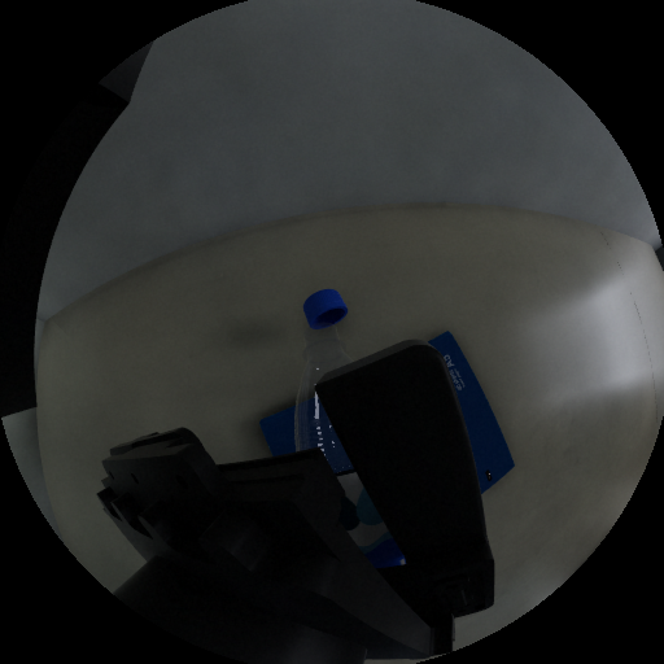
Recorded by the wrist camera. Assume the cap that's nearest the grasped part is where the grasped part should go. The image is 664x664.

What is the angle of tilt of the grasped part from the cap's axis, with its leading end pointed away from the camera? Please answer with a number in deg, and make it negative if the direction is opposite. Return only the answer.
13
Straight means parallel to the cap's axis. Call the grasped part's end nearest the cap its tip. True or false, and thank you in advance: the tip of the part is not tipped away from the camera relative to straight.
False
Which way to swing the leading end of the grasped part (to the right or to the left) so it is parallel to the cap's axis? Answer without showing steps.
left
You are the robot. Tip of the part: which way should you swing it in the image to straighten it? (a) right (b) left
b
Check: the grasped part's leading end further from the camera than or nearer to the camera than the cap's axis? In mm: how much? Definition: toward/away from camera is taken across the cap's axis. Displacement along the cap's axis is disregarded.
Unclear from this view: probably between 5 mm nearer and 5 mm further. I'd look again from closer, or from another side.
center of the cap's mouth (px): [329, 318]
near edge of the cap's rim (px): [326, 311]
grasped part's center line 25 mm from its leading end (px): [327, 362]
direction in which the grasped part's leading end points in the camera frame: [-0.22, -0.81, 0.55]
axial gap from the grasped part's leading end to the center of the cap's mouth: 7 mm
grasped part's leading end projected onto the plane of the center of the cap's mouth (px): [316, 324]
